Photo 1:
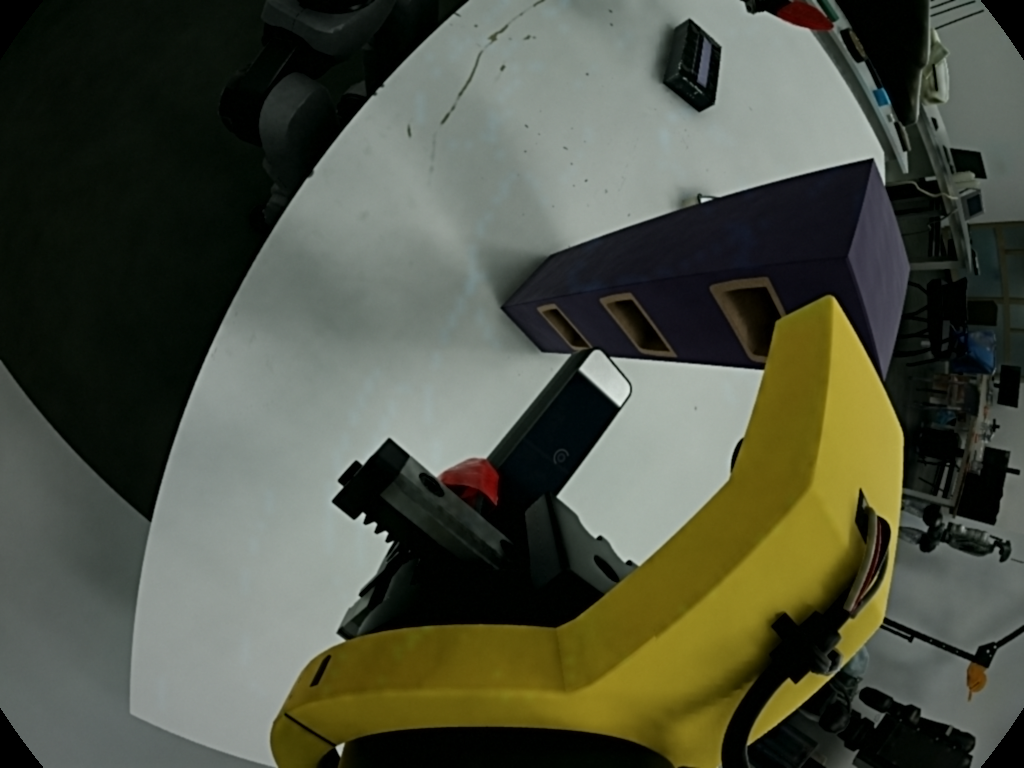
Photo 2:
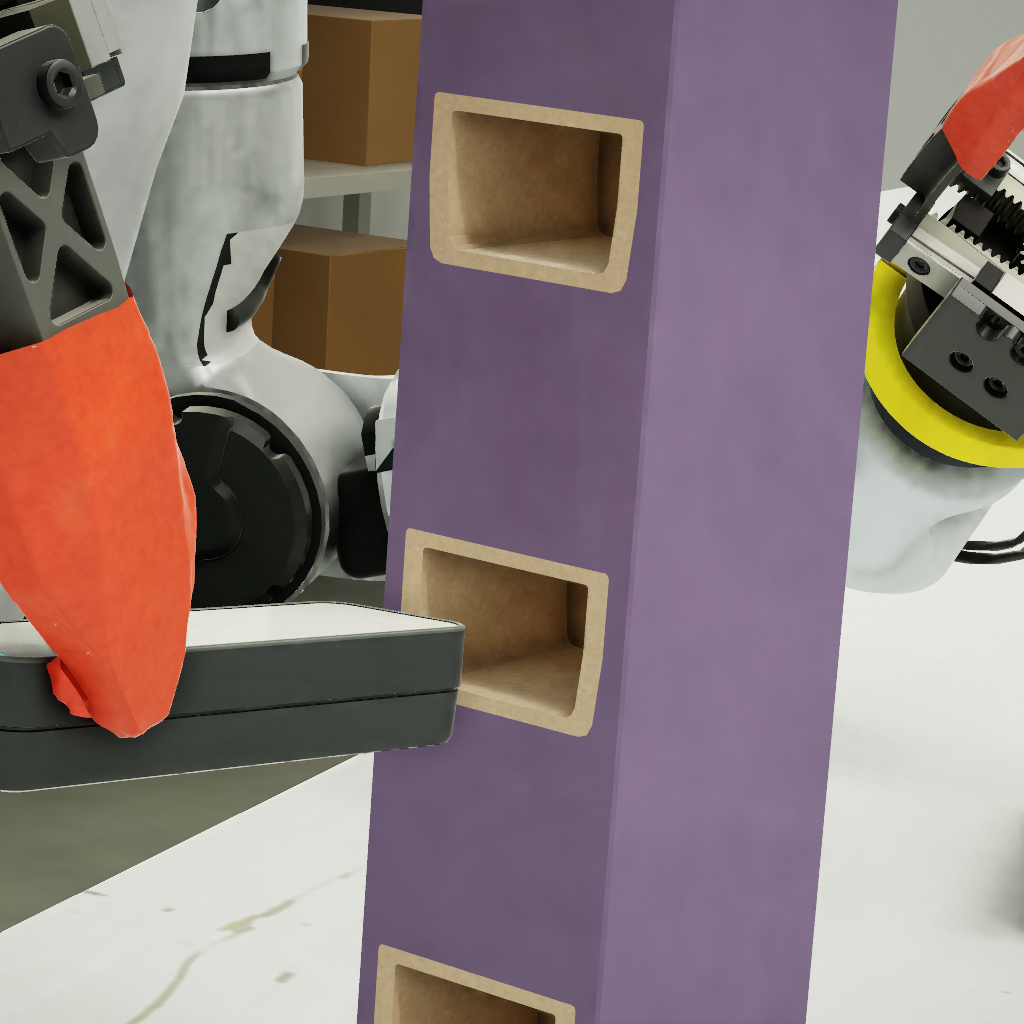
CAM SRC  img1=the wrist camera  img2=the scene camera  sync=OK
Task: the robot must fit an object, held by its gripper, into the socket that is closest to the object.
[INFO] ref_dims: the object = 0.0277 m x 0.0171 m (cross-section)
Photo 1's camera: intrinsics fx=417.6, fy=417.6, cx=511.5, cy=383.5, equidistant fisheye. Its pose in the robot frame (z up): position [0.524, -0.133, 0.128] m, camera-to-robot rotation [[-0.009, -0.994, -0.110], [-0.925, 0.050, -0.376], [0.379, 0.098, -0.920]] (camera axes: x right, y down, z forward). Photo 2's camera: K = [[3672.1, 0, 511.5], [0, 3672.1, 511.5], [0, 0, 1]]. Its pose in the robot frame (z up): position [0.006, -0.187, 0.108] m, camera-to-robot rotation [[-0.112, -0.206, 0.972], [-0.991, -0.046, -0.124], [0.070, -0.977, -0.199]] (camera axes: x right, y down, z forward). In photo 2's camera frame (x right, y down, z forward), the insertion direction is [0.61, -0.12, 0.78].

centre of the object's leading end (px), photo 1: [605, 366]
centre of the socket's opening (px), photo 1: [637, 326]
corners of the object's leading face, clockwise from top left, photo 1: [577, 347], [599, 344], [634, 386], [611, 386]
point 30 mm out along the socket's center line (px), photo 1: [598, 376]
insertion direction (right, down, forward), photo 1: [0.64, -0.74, 0.18]
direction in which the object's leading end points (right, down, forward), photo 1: [0.62, -0.73, 0.28]
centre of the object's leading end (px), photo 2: [401, 670]
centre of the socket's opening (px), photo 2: [499, 632]
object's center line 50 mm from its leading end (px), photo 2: [154, 691]
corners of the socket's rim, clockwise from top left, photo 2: [423, 546], [588, 585], [578, 721], [414, 678]
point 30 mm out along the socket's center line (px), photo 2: [368, 662]
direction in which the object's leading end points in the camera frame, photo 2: [0.63, -0.02, 0.78]
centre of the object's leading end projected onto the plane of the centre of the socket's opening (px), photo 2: [503, 646]
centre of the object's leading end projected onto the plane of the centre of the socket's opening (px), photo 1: [635, 328]

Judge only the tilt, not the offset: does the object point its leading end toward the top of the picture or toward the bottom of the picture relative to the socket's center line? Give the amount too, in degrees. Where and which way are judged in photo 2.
down, 5°

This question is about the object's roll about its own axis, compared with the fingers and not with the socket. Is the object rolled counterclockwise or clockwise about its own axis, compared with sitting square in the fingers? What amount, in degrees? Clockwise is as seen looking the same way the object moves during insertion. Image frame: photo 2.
clockwise, 10°

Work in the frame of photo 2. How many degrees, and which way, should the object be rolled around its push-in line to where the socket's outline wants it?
4° clockwise.

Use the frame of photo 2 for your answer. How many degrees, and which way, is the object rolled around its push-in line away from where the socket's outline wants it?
4° counterclockwise.

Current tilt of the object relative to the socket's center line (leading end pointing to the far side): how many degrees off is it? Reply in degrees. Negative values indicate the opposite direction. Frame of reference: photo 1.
5

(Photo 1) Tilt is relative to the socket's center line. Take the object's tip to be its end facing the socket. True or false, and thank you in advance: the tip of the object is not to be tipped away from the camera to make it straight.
True
